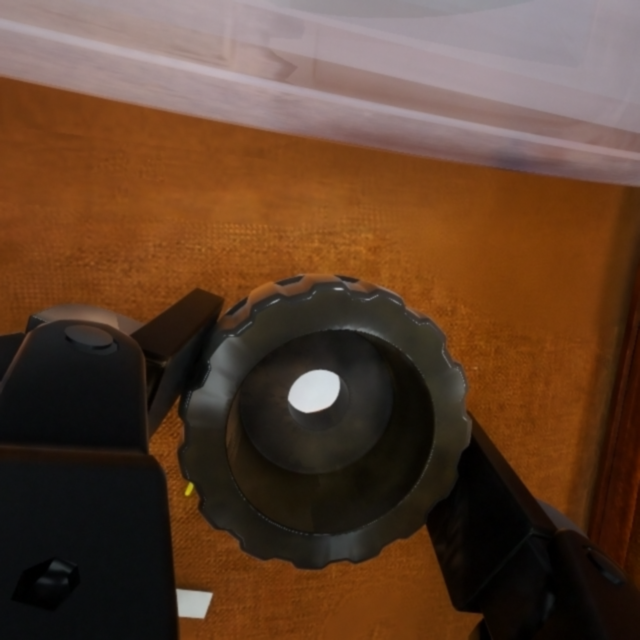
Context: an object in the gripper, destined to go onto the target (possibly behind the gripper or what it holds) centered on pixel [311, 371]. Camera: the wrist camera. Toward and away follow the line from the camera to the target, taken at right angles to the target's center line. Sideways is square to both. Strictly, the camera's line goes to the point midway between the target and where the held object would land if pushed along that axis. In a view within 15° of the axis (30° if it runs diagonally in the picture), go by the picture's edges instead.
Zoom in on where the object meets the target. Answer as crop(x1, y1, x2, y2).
crop(150, 200, 450, 500)
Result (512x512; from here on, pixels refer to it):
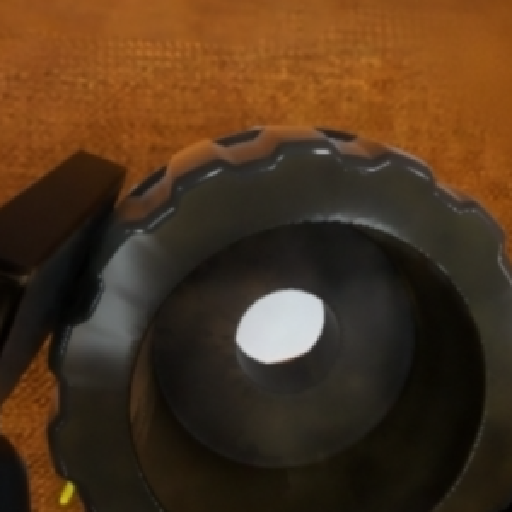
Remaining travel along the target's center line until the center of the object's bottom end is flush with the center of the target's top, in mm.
3.3 mm
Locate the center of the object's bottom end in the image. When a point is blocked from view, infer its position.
(277, 316)
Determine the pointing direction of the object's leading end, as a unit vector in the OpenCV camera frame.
[-0.16, -0.12, 0.98]
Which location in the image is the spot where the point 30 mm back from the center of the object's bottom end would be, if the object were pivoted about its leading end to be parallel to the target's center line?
(315, 401)
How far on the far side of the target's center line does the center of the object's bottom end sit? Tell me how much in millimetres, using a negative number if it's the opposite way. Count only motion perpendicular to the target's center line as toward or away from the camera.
2.5
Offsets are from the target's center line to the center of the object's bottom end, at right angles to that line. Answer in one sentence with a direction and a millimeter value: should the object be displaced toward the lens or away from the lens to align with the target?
It should be displaced 2.5 mm toward the lens.
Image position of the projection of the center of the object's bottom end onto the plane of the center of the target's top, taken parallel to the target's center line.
(274, 310)
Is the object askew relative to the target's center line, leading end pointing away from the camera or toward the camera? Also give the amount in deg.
Away, 1°
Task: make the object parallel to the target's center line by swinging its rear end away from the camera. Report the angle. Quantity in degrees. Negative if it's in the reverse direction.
1
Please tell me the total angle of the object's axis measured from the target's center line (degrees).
1°
